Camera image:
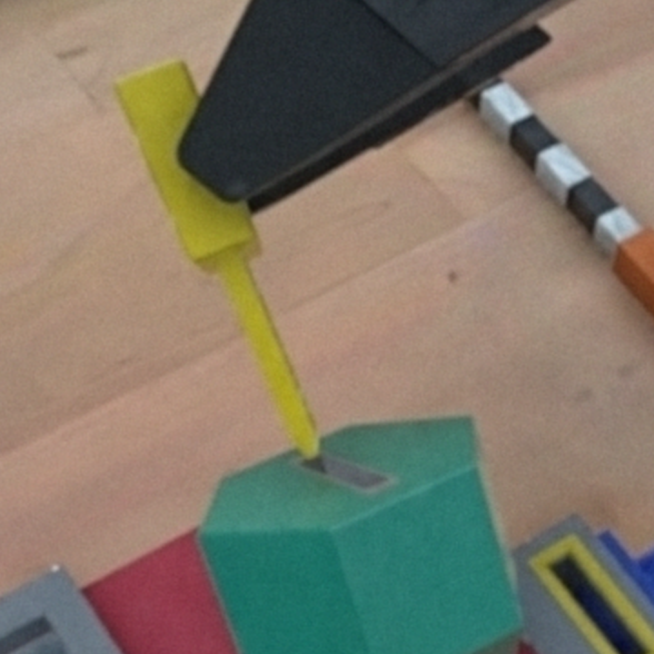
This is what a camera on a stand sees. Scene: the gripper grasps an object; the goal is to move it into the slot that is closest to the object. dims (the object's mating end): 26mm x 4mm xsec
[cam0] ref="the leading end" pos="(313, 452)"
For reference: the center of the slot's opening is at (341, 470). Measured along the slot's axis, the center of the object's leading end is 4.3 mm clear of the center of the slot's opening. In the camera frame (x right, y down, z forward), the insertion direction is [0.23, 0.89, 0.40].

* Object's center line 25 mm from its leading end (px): (251, 307)
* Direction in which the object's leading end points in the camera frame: [0.36, 0.91, 0.19]
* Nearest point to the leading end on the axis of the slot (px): (333, 446)
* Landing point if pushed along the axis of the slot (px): (321, 476)
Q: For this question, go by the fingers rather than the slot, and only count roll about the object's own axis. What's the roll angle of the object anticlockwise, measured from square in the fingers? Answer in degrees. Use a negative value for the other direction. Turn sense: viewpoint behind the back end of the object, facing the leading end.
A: -10
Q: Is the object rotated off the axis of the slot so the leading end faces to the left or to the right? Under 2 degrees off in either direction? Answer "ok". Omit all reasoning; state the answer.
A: Right
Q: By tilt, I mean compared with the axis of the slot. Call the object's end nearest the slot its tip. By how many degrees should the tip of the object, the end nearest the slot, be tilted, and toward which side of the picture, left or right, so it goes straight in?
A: 5° to the left
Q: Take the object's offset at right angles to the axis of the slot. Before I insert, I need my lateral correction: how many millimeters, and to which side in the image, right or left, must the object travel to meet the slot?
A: 3.3 mm, right
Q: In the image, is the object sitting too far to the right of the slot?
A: No
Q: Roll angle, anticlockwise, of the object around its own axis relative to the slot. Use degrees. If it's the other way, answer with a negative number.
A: -21
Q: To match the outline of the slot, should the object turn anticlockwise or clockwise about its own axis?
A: Anticlockwise
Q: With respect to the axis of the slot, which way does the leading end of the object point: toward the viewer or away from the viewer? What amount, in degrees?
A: 13 degrees toward
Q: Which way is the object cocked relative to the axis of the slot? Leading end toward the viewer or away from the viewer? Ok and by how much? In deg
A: 13 degrees toward
